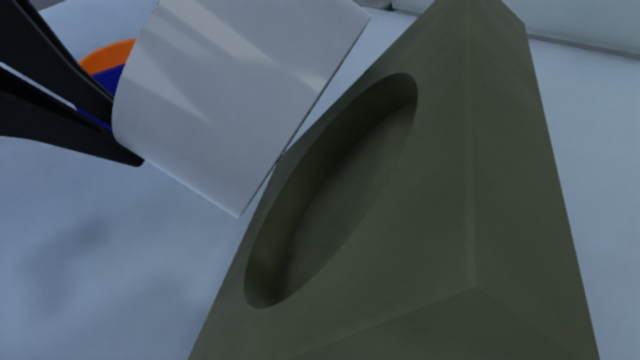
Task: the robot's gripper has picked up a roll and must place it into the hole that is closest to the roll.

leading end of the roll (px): (304, 120)
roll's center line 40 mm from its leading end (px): (208, 55)
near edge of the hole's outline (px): (359, 223)
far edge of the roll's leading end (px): (302, 123)
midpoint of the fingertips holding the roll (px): (145, 148)
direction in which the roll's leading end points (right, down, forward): [0.83, 0.55, 0.10]
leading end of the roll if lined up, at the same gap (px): (290, 162)
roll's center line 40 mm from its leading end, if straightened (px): (207, 49)
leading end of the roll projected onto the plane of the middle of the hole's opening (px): (329, 138)

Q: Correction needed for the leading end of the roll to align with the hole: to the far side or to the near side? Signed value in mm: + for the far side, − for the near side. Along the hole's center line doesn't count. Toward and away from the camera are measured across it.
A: -23

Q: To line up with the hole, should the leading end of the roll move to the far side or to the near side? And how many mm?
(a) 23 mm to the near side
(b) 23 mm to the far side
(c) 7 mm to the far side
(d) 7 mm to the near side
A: a

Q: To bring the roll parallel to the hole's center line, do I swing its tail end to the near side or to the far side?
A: near side

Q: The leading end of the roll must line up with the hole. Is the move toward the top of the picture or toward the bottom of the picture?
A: down

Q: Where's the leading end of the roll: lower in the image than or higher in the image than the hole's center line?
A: higher
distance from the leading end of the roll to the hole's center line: 27 mm
